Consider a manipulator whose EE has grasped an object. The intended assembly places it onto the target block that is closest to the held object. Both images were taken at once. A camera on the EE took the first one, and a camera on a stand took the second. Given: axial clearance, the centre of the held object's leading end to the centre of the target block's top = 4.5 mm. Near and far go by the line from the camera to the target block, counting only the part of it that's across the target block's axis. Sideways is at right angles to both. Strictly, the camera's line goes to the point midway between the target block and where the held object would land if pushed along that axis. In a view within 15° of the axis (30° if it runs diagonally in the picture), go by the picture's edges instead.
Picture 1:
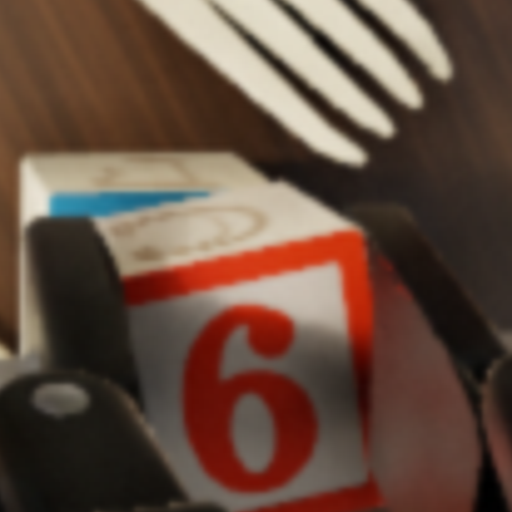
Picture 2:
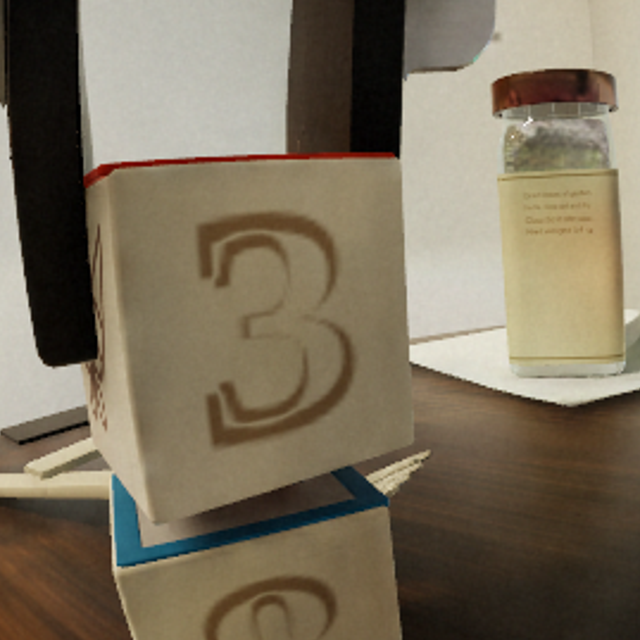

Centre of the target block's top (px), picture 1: (167, 309)
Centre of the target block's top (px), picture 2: (230, 485)
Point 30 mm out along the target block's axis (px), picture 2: (193, 219)
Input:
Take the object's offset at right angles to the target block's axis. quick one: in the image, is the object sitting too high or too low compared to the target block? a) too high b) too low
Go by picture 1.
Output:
b
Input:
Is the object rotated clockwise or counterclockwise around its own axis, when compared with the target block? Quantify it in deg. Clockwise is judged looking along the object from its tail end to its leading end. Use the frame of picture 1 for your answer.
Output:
11° counterclockwise
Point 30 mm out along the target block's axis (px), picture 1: (215, 375)
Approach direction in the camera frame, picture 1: [-0.05, -0.19, 0.98]
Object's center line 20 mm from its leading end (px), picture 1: (218, 373)
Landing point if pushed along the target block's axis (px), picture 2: (244, 485)
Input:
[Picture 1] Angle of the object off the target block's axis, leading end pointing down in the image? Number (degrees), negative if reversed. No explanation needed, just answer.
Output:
-1
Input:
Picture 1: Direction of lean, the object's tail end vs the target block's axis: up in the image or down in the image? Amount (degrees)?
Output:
1° down
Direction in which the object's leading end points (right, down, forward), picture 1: [-0.05, -0.20, 0.98]
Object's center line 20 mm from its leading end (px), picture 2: (213, 268)
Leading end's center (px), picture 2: (238, 447)
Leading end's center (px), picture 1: (186, 325)
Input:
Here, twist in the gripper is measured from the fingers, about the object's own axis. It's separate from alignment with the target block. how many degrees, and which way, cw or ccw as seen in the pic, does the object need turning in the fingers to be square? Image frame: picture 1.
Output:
10° cw
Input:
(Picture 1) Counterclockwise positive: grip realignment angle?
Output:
-10°
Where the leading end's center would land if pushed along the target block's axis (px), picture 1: (179, 316)
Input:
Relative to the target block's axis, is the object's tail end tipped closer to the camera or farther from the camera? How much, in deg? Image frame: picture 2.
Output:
1° closer
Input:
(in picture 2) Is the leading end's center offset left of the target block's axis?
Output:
No
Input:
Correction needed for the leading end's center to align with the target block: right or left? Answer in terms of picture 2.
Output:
Left
